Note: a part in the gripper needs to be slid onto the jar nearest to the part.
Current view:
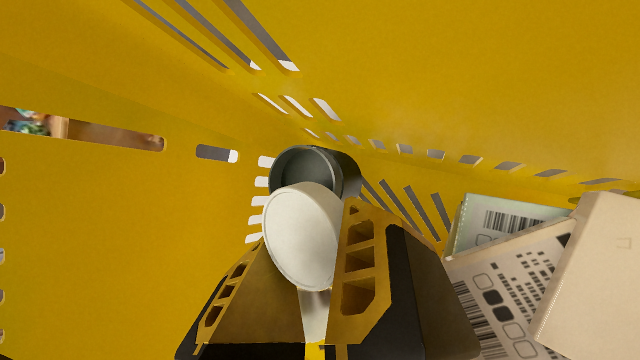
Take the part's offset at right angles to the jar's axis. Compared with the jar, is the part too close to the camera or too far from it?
Too close
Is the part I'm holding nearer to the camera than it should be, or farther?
It's nearer than it should be.
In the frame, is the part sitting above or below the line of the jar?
Below
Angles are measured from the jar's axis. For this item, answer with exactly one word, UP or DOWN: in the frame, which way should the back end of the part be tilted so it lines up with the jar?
UP
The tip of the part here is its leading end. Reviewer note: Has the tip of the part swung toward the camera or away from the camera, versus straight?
The tip has swung 15° toward the camera.
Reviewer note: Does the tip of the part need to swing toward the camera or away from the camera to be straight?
The tip needs to swing 15° away from the camera.
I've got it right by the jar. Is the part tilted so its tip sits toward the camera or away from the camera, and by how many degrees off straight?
Tip toward the camera, 15°
